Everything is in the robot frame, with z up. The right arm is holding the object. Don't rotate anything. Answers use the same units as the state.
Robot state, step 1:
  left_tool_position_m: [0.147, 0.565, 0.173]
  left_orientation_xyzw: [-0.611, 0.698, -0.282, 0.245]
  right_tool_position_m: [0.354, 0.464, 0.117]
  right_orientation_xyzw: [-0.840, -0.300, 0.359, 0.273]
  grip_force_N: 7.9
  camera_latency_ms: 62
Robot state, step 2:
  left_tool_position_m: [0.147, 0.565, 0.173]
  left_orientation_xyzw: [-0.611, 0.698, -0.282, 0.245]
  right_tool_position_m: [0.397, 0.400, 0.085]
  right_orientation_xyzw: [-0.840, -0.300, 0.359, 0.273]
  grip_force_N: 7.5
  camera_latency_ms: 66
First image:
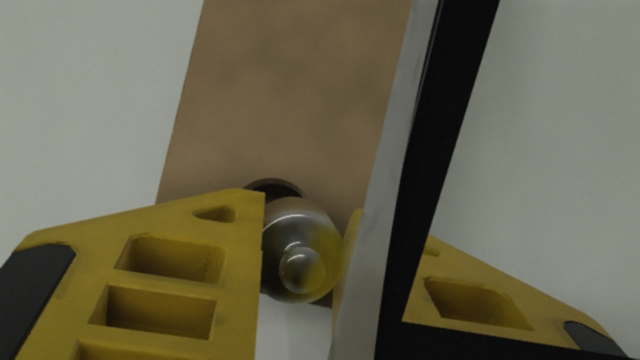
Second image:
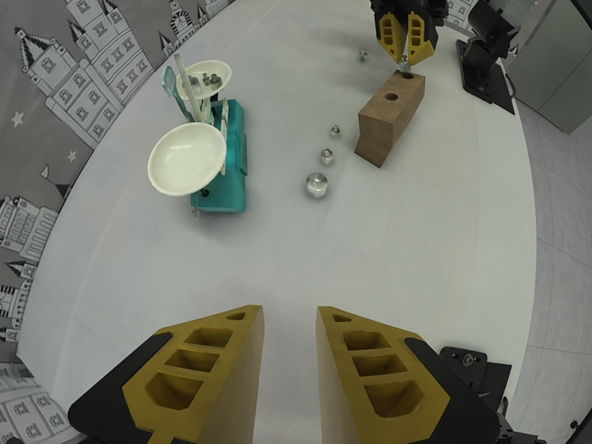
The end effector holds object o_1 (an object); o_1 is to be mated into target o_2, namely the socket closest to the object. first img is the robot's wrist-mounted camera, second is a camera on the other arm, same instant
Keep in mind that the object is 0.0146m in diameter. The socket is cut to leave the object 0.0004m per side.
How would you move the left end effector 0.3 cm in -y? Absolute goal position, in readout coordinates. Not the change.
[0.147, 0.562, 0.173]
